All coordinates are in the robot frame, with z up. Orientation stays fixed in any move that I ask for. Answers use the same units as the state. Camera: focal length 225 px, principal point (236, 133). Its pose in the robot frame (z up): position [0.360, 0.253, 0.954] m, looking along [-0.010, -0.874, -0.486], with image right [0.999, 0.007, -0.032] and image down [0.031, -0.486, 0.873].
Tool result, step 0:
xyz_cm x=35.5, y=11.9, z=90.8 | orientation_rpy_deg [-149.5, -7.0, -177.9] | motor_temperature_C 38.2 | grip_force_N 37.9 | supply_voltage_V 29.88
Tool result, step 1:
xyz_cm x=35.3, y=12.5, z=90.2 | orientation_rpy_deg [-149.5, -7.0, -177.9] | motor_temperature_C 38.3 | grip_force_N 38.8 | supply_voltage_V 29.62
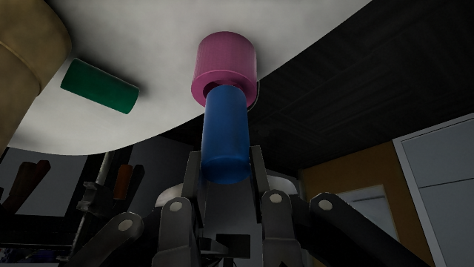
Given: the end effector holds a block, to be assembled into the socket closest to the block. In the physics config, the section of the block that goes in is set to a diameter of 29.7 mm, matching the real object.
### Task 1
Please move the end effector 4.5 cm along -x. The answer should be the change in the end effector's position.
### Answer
x=-4.5, y=0.0, z=0.0
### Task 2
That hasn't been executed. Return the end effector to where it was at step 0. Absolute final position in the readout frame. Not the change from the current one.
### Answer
x=35.5, y=11.9, z=90.8
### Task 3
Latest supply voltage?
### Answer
29.62 V
